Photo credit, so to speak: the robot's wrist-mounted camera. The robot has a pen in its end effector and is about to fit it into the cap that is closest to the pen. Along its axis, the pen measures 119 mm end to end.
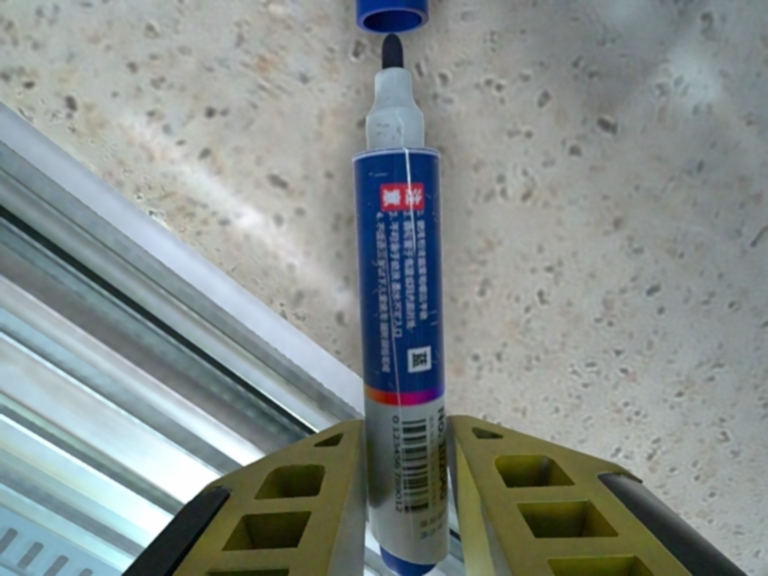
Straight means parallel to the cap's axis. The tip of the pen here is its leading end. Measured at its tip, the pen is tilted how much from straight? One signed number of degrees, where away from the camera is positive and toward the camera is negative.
+9.6°

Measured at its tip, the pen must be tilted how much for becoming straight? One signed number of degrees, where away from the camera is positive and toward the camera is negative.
-9.6°

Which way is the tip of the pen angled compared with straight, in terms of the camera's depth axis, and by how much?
Away from the camera, 9.6°

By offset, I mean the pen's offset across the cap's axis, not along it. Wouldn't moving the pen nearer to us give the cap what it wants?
No

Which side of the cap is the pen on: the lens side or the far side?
the lens side
